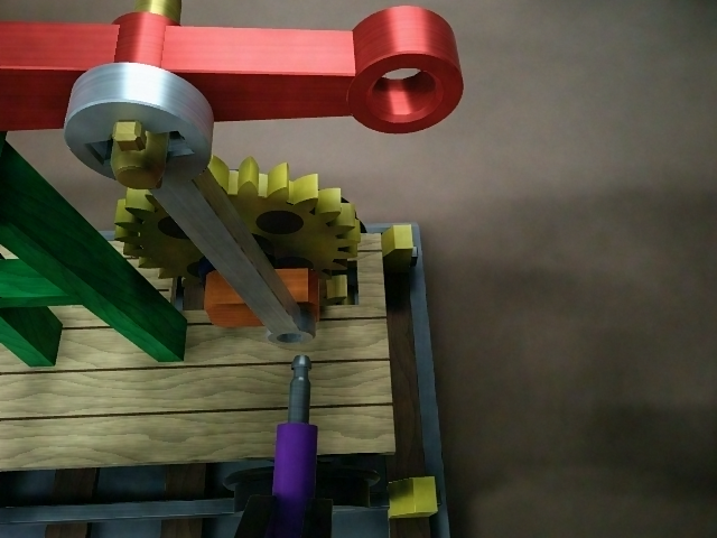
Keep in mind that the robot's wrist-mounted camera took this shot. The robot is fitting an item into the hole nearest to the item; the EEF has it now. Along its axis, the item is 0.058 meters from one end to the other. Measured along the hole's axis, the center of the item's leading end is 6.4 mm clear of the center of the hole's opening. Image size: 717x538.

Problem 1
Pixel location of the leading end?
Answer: (302, 356)
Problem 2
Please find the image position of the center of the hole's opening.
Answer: (290, 337)
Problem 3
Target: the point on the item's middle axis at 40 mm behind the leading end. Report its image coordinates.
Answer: (293, 504)
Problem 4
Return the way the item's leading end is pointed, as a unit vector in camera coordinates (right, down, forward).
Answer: [0.02, -0.92, 0.40]
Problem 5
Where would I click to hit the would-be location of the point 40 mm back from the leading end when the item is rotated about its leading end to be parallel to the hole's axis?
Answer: (302, 503)
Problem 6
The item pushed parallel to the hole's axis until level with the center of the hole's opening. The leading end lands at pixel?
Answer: (302, 335)
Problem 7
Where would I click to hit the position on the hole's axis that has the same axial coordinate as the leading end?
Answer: (290, 358)
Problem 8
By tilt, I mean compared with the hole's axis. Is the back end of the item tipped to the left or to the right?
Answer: left
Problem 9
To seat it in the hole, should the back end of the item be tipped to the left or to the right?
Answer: right
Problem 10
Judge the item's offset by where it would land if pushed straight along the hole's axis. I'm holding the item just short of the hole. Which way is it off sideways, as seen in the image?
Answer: Right.
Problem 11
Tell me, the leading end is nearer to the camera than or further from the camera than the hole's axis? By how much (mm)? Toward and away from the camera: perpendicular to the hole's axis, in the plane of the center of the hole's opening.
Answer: Nearer, 1.7 mm
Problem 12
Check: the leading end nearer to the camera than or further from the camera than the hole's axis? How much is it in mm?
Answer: Nearer, 1.7 mm
